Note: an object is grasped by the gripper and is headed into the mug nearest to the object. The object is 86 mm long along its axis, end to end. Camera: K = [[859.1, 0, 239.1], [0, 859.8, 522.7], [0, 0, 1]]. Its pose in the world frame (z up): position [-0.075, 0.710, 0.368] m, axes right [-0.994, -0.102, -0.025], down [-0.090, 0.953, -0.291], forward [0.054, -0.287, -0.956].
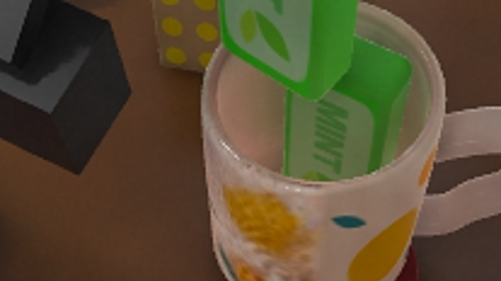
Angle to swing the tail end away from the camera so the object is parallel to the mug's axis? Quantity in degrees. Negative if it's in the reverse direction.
1

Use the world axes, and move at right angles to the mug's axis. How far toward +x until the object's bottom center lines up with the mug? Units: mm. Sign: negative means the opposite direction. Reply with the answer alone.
-15.7
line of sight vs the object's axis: 44°
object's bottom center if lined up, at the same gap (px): (325, 77)
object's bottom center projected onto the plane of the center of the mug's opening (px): (284, 71)

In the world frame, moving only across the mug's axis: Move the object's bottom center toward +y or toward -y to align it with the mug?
+y

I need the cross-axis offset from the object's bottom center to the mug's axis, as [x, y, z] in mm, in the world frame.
[-15.7, 6.7, 0.0]

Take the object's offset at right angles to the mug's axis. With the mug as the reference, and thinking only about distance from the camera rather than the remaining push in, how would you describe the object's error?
Further from the camera than the target

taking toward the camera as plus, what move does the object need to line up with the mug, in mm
+7.2 mm

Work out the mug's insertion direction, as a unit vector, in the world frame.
[0.00, 0.00, -1.00]
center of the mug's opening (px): (324, 88)
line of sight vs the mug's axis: 44°
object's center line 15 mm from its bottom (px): (285, 27)
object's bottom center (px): (284, 60)
